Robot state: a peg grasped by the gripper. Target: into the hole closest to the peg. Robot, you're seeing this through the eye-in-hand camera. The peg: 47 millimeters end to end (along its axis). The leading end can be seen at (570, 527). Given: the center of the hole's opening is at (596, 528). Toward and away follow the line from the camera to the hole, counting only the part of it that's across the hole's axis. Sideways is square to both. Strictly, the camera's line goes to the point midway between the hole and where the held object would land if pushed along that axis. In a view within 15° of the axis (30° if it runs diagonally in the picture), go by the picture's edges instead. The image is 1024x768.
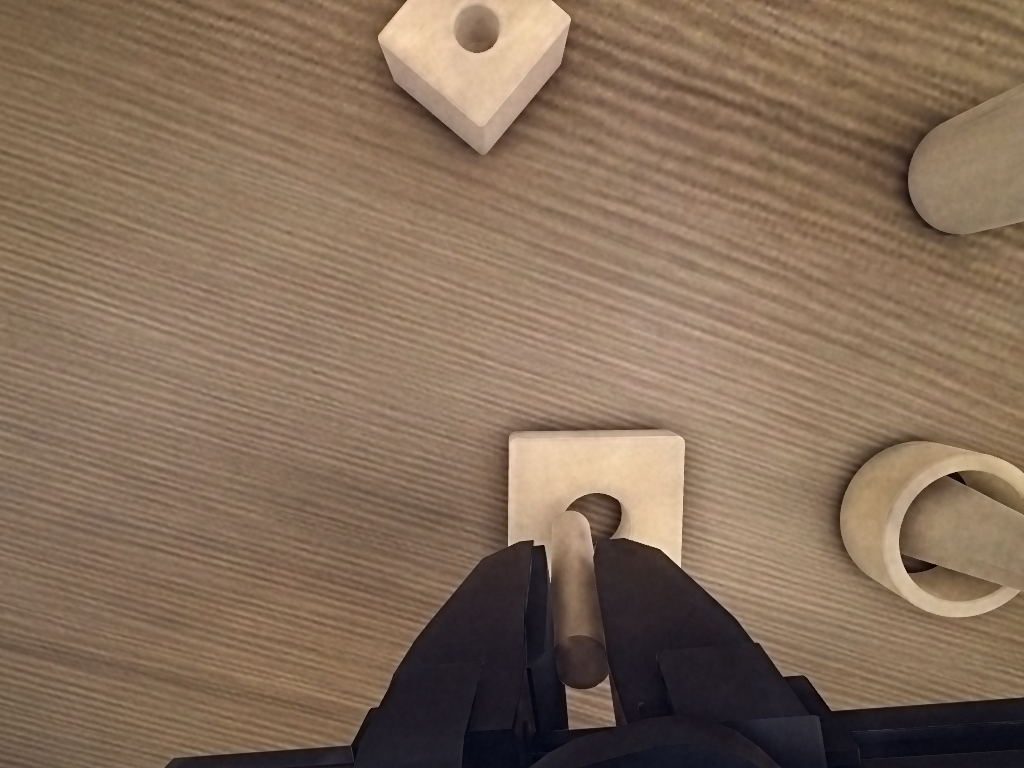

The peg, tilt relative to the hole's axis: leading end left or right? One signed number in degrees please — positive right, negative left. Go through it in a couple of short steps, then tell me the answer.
Leading end at (570, 527)
30 mm back along its center line: (575, 599)
If it were straight, that would be at (595, 590)
The difference has a component of 21.5 px left
At about 5.62 px/mm, that's 21.5 / 5.62 = 3.8 mm
Its tail end leans asin(3.8 / 30) = 7° that way, so its leading end points right
Answer: +7

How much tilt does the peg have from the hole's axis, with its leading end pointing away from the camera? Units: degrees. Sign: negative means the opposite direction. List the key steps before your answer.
Leading end at (570, 527)
30 mm back along its center line: (575, 599)
If it were straight, that would be at (595, 590)
The difference has a component of 0.7 px away from the camera
At about 5.38 px/mm, that's 0.7 / 5.38 = 0.1 mm
Its tail end leans asin(0.1 / 30) = 0° that way
Answer: 0

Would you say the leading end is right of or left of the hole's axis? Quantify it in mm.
left, 5.5 mm

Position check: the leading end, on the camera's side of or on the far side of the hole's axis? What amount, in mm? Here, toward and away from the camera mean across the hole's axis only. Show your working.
Leading end at (570, 527), hole at (596, 528)
Gap along the axis ≈ 4.1 mm
Pushed straight in, it lands at (568, 521)
Its miss has a component of 18.6 px towards the camera
Scale that way ≈ 3.93 px/mm
Offset = 18.6 / 3.93 = 4.7 mm
Answer: camera's side, 4.7 mm

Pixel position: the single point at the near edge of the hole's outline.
(581, 496)

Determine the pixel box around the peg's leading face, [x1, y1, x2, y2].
[551, 509, 589, 545]

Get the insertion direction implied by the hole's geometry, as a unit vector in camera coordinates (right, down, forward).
[-0.03, -0.09, 1.00]

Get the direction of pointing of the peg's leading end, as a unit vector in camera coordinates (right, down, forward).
[0.09, -0.14, 0.99]

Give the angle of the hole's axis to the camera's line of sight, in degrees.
24 deg
